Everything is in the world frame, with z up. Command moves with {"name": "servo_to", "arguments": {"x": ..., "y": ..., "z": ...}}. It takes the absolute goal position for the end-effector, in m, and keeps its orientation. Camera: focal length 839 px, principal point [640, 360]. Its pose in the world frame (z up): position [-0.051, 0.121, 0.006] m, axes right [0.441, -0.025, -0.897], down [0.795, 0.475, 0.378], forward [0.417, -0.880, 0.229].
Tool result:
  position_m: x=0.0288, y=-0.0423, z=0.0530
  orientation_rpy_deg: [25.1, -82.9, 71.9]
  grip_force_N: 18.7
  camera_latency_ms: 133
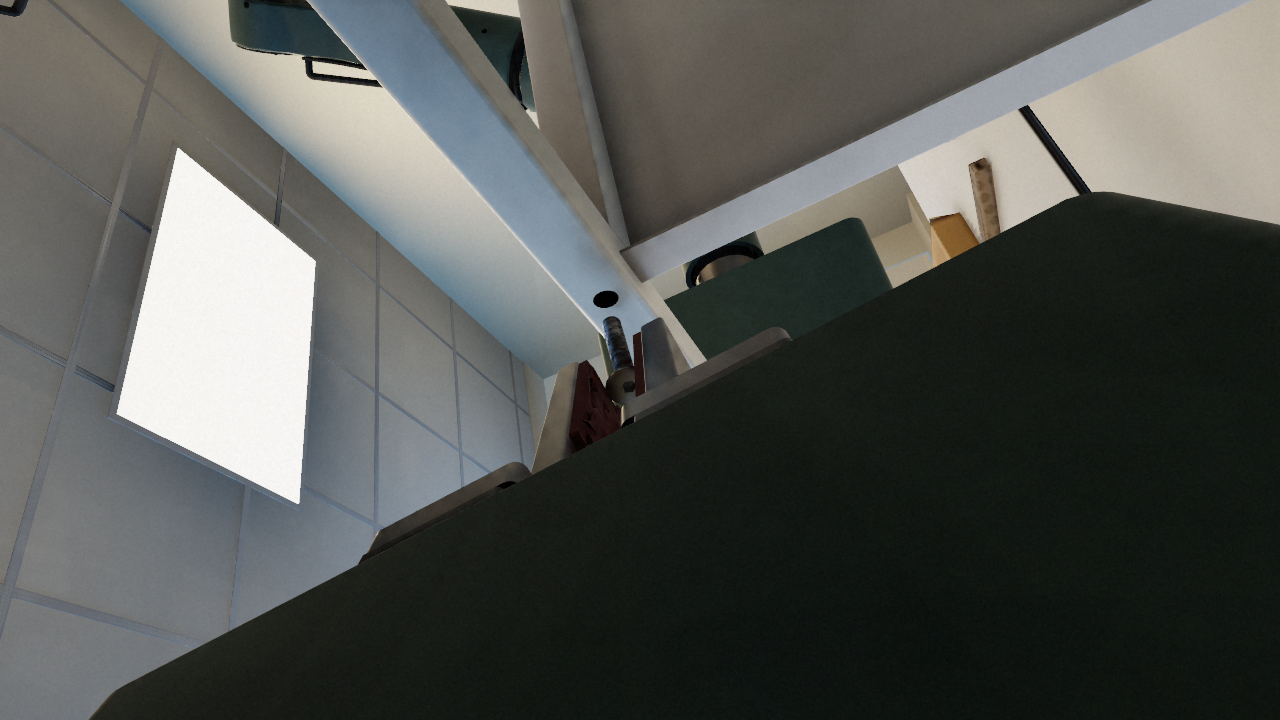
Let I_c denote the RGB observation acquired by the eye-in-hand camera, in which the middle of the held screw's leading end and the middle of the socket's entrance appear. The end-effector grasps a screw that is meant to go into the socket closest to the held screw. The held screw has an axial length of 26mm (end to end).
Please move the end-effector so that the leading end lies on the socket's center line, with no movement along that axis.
{"name": "servo_to", "arguments": {"x": 0.0255, "y": -0.0407, "z": 0.0518}}
